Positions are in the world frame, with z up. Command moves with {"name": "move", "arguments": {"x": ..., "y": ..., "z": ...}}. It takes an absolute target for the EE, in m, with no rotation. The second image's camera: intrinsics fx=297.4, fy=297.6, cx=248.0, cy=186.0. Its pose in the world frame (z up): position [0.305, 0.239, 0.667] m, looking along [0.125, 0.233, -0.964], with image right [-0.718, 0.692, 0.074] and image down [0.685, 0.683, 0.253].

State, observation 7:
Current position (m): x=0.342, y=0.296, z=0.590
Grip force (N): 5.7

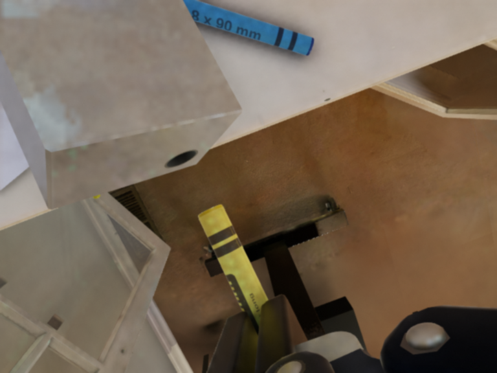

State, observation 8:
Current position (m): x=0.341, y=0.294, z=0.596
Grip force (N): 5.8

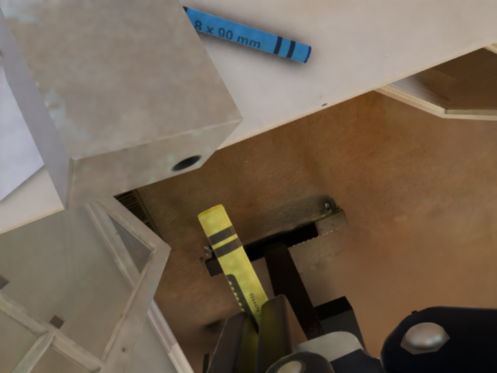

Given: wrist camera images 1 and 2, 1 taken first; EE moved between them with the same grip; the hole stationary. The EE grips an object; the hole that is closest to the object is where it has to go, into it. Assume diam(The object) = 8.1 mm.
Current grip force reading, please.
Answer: 5.8 N
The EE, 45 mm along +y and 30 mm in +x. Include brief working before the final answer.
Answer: Now at x=0.341, y=0.294, z=0.596
Move by x=0.030, y=0.045, z=0.000
x: 0.341 + 0.030 = 0.371
y: 0.294 + 0.045 = 0.339
z: 0.596 + 0.000 = 0.596
Answer: {"name": "move", "arguments": {"x": 0.371, "y": 0.339, "z": 0.596}}
